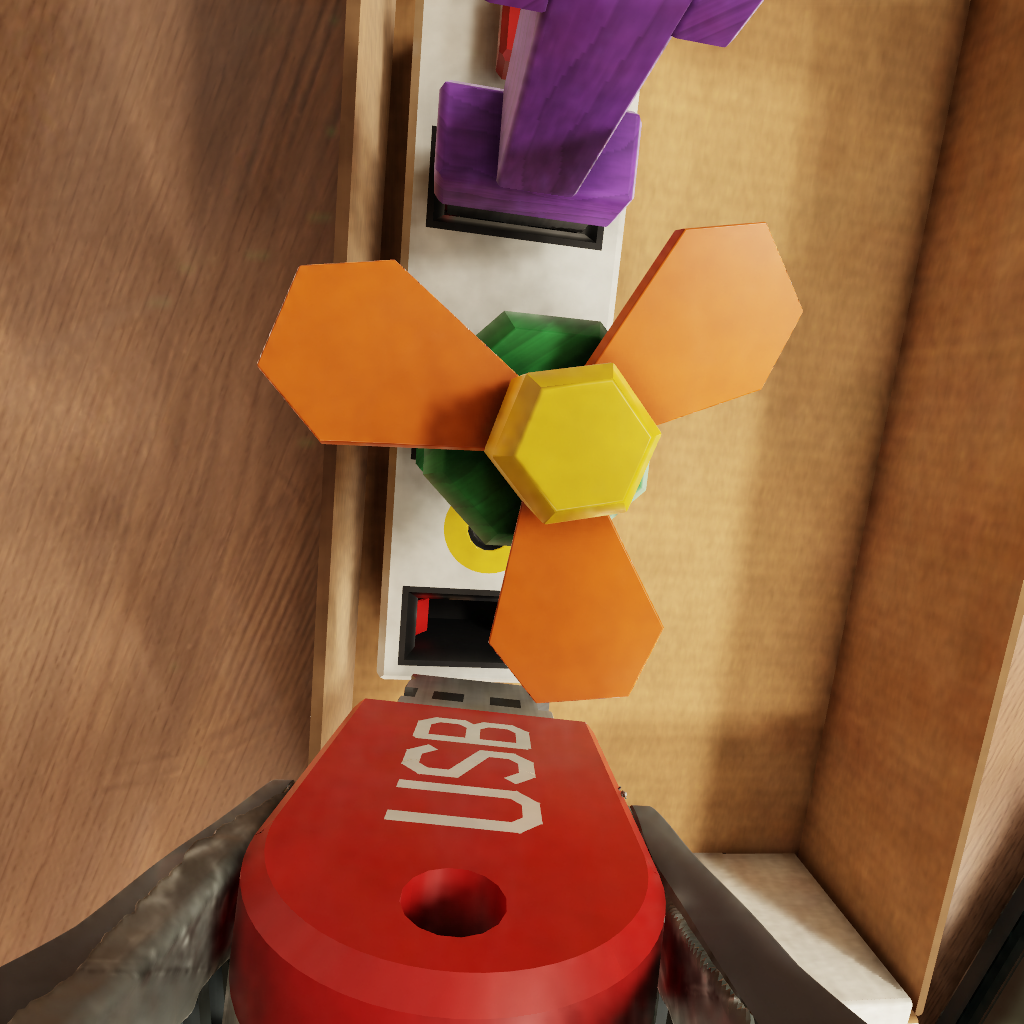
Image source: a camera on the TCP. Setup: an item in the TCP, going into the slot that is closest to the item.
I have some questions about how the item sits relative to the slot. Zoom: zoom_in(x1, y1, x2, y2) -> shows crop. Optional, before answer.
zoom_in(90, 414, 700, 1024)
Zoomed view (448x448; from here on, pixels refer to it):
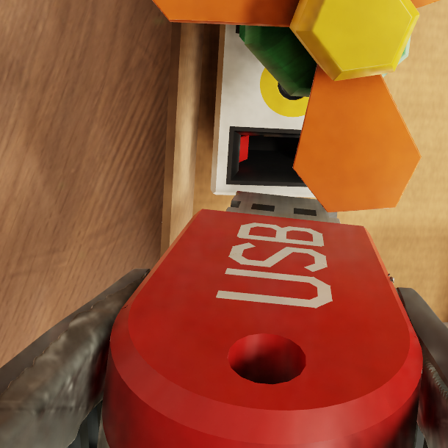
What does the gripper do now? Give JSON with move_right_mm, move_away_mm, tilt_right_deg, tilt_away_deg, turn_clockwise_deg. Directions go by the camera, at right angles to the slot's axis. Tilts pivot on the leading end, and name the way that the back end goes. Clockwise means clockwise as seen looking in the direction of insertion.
{"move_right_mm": 4.6, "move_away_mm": -15.9, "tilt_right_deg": 4, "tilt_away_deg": 12, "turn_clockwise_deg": -2}
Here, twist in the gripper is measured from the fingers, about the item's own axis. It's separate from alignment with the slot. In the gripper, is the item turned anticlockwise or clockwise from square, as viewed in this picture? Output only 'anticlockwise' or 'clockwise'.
clockwise
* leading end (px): (283, 213)
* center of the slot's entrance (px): (287, 158)
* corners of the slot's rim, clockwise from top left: (234, 131), (342, 136), (337, 183), (231, 179)
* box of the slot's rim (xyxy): [231, 131, 342, 183]
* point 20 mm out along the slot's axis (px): (292, 180)
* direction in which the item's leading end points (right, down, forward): [-0.03, 0.02, 1.00]
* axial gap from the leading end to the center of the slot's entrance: 10 mm
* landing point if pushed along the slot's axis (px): (281, 200)
